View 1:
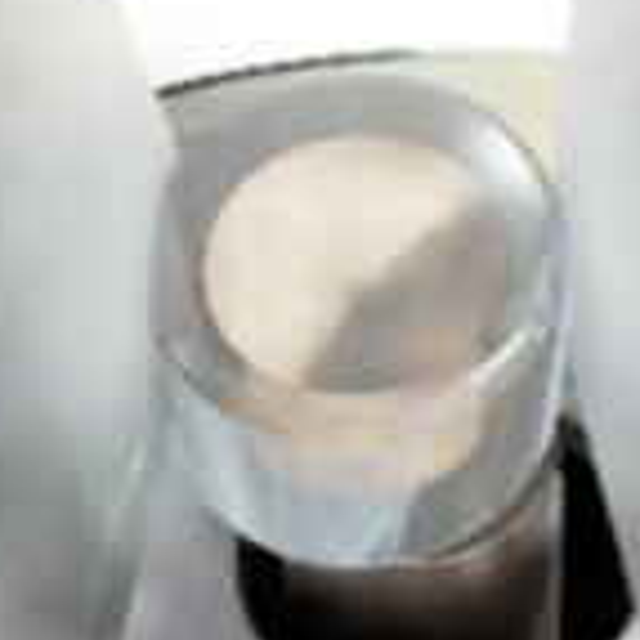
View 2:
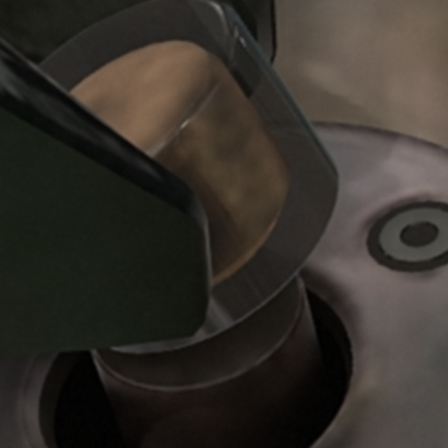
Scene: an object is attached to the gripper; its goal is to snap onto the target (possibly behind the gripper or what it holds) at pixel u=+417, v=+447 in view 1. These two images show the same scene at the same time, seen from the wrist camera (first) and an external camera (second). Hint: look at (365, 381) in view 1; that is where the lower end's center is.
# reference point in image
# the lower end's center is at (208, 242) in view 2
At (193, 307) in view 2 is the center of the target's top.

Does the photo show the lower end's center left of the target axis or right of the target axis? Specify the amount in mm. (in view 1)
left, 3 mm
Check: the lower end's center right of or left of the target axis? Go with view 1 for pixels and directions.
left
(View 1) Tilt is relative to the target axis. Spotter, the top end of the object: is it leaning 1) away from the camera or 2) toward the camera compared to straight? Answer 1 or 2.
2
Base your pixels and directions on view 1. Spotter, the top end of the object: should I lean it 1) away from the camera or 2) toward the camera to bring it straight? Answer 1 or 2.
1
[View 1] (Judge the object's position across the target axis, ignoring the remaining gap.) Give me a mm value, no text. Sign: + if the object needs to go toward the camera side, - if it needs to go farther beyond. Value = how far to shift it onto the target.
2
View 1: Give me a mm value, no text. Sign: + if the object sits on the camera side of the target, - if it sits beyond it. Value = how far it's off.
-2
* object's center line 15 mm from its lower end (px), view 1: (356, 251)
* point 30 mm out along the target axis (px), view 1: (396, 53)
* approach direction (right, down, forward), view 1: [0.01, 0.87, 0.49]
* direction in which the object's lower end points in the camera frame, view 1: [-0.03, 0.68, 0.73]
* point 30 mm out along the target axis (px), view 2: (100, 7)
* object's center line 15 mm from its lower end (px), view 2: (111, 111)
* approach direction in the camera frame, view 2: [0.25, 0.75, 0.62]
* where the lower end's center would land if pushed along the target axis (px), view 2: (219, 280)
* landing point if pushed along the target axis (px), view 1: (369, 430)
